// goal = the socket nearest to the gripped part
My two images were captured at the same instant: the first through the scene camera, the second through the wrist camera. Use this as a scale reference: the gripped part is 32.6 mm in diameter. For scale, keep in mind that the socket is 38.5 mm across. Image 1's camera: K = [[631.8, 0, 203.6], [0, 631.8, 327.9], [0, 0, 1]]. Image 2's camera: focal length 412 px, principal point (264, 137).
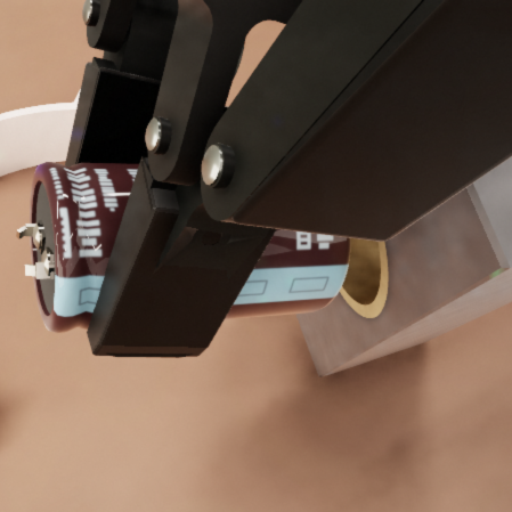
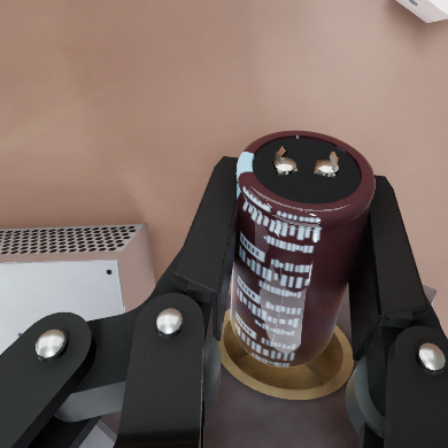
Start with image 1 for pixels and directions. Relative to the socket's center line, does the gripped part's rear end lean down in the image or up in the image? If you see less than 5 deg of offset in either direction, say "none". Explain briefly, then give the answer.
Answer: Leading end at (311, 241)
50 mm back along its center line: (96, 247)
If it were straight, that would be at (101, 307)
The difference has a component of 56.0 px up in the image
At about 4.77 px/mm, that's 56.0 / 4.77 = 11.7 mm
Its rear end leans asin(11.7 / 50) = 14° that way, so its leading end points down in the image
=> up
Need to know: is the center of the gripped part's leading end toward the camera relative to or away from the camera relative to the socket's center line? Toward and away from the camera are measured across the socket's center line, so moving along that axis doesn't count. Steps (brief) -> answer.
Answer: Image 1: leading end at (311, 241), socket at (341, 226)
Image 2: leading end at (281, 317), socket at (283, 340)
Let g be the gap along the axis, d the offset away from image 1's camera, and s the offset downward in image 1
s ≈ 1.2 mm
In image 1 it looks 7.5 mm out along the axis: 0.95 g + 0.33 d = 7.5
In image 2 it looks -1.8 mm across the axis (right is positive): 0.63 d - 0.78 s = -1.8
Solving: g = 8.4 mm, d = -1.4 mm
=> toward
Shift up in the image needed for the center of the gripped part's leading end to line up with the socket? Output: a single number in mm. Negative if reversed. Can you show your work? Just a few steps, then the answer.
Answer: Leading end at (311, 241), socket at (341, 226)
Gap along the axis ≈ 8.4 mm
Pushed straight in, it lands at (345, 230)
Its miss has a component of 5.1 px down in the image
Scale that way ≈ 4.33 px/mm
Offset = 5.1 / 4.33 = 1.2 mm
=> 1.2
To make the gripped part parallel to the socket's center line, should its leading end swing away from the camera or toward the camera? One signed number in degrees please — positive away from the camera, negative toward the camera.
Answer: -18
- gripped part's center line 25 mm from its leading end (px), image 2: (290, 265)
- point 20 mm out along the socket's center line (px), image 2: (293, 285)
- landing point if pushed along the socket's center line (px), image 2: (277, 340)
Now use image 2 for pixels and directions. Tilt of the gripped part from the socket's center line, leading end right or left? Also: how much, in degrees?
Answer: 0 deg
